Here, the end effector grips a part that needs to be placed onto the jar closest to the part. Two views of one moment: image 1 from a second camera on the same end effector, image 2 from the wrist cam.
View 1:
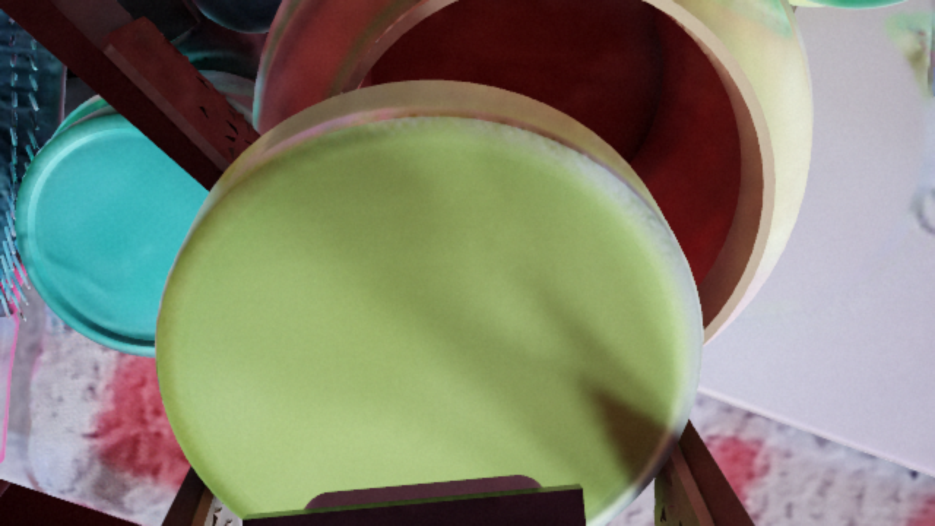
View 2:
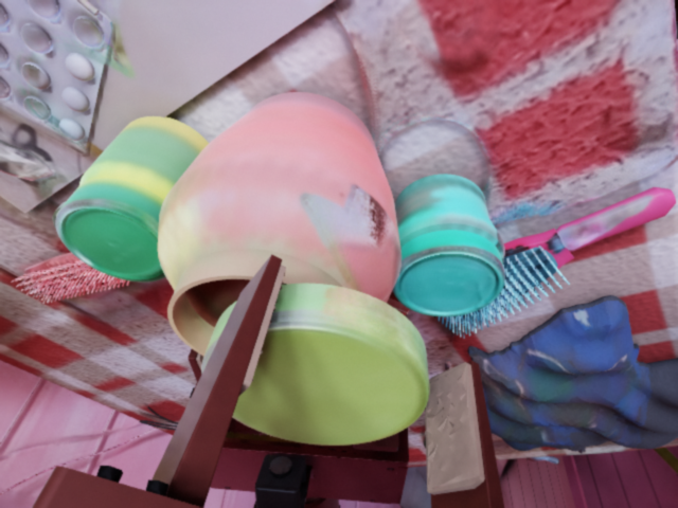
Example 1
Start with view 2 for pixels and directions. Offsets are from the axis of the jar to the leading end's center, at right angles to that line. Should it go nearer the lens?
No
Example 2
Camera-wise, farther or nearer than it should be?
Nearer
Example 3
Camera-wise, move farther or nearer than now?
Farther
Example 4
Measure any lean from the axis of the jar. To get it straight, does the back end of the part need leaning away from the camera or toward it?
Away from the camera
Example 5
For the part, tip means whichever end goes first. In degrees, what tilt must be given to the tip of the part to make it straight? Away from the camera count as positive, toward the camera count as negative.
-7°
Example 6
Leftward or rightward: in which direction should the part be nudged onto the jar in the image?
Leftward
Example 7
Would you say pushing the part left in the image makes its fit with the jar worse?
No
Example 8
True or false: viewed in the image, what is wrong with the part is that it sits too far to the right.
True
